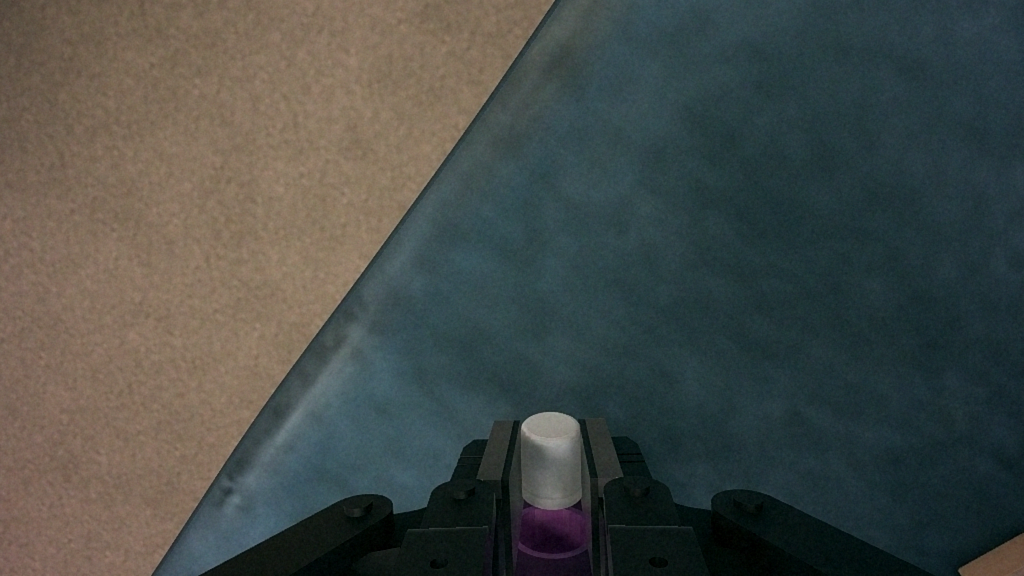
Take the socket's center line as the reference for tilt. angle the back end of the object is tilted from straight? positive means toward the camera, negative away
+5°
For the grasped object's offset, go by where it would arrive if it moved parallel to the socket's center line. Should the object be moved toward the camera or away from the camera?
away from the camera
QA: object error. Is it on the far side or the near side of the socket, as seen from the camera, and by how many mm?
Near side, 4 mm
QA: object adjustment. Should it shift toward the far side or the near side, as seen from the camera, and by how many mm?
Far side, 4 mm
